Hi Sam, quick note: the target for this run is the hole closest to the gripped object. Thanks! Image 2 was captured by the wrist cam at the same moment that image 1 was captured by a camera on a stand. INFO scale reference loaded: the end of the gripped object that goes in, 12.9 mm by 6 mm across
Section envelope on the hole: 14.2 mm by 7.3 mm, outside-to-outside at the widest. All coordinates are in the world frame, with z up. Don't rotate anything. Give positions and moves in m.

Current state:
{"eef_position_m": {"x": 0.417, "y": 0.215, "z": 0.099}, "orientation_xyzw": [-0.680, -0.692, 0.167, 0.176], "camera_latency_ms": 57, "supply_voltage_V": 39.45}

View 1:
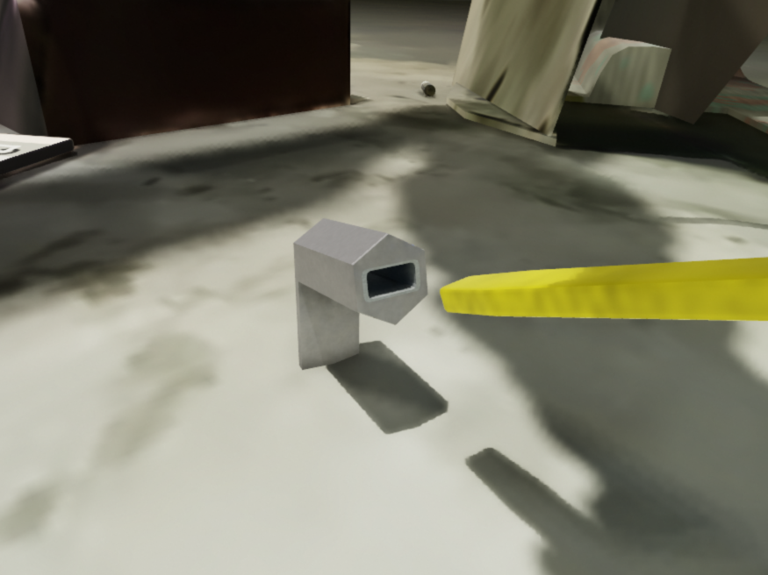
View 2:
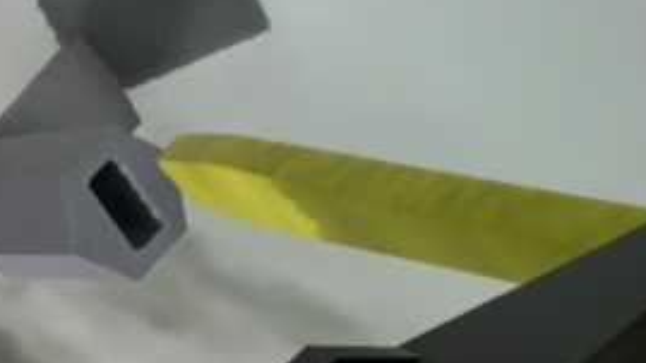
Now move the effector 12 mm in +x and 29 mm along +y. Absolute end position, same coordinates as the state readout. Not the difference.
{"x": 0.429, "y": 0.244, "z": 0.099}
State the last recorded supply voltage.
39.45 V
